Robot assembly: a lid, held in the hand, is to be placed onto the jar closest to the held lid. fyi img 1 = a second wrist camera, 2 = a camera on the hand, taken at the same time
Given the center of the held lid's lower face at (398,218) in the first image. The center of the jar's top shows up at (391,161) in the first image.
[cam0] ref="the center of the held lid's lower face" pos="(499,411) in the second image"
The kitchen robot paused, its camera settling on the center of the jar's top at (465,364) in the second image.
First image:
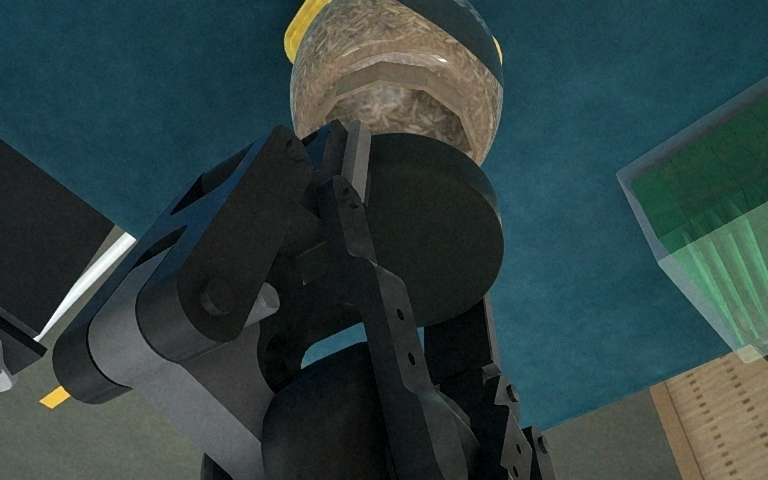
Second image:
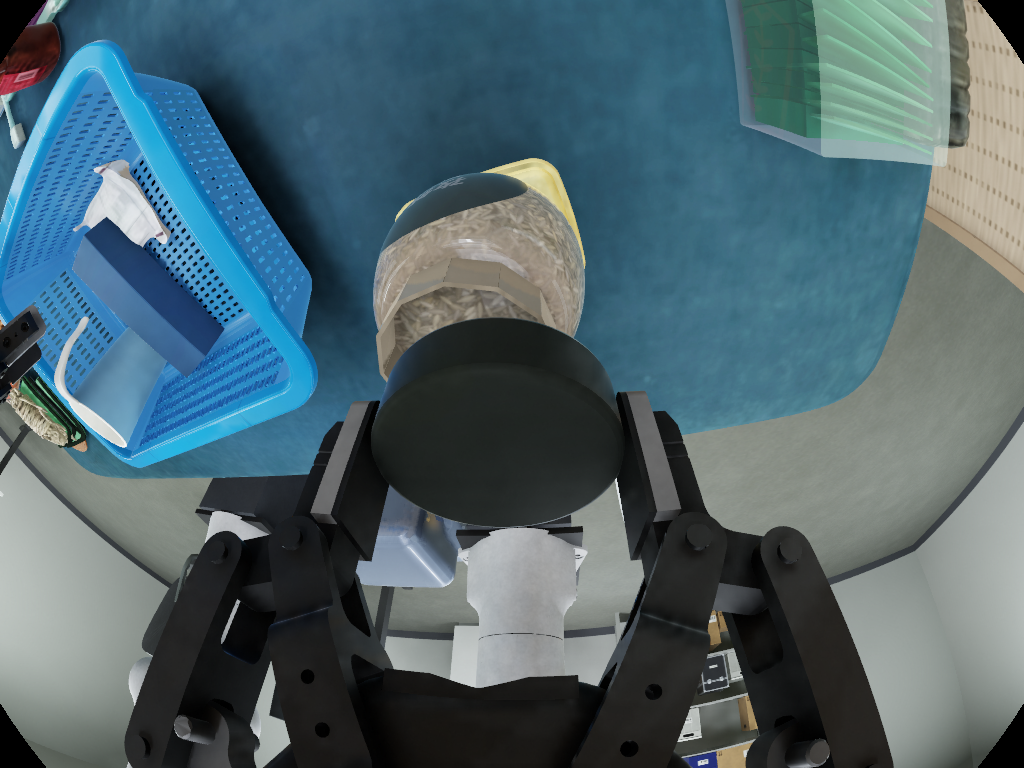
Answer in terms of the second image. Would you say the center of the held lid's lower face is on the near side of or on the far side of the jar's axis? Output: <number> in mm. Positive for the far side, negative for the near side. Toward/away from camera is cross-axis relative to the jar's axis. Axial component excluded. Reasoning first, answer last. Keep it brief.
The second image: leading end at (499,411), jar at (465,364)
The first image: leading end at (398,218), jar at (391,161)
Let g be the gap along the axis, d the offset away from the second image's camera, and s the offset to the right in the second image
s ≈ 11.4 mm
In the second image it looks 11.2 mm out along the axis: 0.64 g + 0.77 d - 0.05 s = 11.2
In the first image it looks 3.7 mm across the axis (right is positive): -0.9 d + 0.43 s = 3.7
Solving: g = 16.8 mm, d = 1.3 mm
Answer: 1.3
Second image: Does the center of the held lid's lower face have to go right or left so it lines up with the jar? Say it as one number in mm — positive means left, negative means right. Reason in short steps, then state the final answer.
Leading end at (499,411), jar at (465,364)
Gap along the axis ≈ 16.9 mm
Pushed straight on, it lands at (502,372)
Its miss has a component of 37.6 px right
Scale that way ≈ 3.28 px/mm
Offset = 37.6 / 3.28 = 11.5 mm
Answer: 11.5
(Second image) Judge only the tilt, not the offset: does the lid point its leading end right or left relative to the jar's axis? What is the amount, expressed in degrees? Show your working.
Leading end at (499,411)
10 mm back along its center line: (498,438)
If it were straight, that would be at (497,438)
The difference has a component of 0.6 px right
At about 3.85 px/mm, that's 0.6 / 3.85 = 0.2 mm
Its back end leans asin(0.2 / 10) = 1° that way, so its leading end points left
Answer: Left, 1°
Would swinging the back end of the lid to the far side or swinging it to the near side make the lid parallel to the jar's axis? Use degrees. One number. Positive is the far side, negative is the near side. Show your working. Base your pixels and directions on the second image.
Leading end at (499,411)
10 mm back along its center line: (498,438)
If it were straight, that would be at (497,438)
The difference has a component of 0.1 px to the far side
At about 2.52 px/mm, that's 0.1 / 2.52 = 0.0 mm
Its back end leans asin(0.0 / 10) = 0° that way
Answer: 0
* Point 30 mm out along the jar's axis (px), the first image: (387,212)
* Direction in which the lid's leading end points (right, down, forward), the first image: [0.05, -0.62, 0.79]
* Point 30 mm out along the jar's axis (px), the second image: (452,439)
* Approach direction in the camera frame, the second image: [0.03, -0.66, 0.75]
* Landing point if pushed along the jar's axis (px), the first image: (400,189)
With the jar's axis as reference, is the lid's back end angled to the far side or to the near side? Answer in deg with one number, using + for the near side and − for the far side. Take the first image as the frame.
-1
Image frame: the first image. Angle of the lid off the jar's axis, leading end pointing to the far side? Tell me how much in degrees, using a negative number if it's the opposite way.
-1
